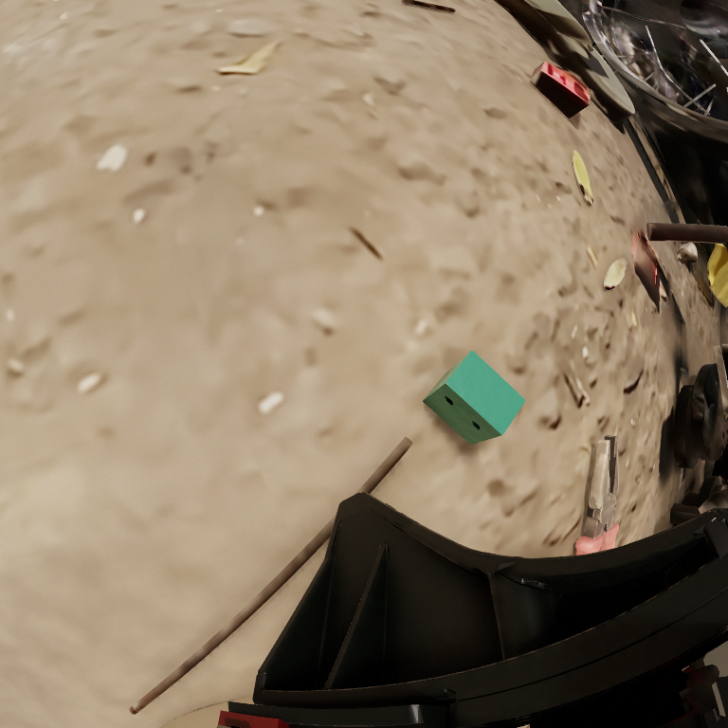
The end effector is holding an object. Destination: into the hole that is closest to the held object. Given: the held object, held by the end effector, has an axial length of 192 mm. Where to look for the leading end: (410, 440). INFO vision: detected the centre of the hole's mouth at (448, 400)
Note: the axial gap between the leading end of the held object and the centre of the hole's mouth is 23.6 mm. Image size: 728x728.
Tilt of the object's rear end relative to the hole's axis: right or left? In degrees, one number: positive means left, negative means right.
0
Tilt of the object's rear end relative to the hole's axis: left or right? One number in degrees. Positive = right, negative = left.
0
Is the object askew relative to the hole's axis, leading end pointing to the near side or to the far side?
near side
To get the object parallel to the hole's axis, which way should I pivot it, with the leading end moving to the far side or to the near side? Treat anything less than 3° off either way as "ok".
far side
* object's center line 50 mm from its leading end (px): (323, 536)
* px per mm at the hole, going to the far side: 1.0
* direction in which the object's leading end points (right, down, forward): [0.66, -0.70, 0.25]
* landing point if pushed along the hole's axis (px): (445, 397)
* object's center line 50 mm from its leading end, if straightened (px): (322, 538)
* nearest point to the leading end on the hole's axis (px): (413, 443)
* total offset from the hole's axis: 0.0017 m
